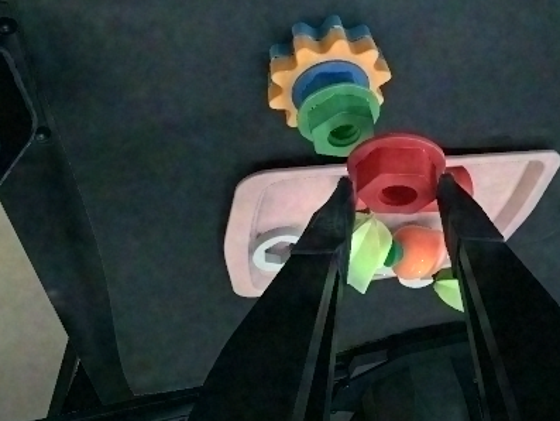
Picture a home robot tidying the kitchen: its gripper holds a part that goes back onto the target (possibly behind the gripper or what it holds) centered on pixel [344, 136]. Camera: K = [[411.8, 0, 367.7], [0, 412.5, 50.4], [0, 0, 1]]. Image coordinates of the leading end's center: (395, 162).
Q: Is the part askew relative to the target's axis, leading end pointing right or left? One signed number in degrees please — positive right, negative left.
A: 14

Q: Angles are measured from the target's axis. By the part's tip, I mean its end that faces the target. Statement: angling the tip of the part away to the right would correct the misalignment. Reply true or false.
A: false

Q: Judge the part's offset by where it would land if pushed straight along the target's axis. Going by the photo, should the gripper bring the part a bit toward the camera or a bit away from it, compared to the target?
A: A bit away from the camera, 2 mm.

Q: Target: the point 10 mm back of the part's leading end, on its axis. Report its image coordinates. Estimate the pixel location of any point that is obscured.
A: (397, 188)

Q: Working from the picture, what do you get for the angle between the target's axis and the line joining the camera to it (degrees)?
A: 51

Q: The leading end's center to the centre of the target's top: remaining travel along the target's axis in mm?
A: 20 mm

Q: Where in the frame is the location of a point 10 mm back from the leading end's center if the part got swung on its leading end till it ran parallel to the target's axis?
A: (404, 187)

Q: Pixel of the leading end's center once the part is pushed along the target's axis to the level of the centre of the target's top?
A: (381, 121)
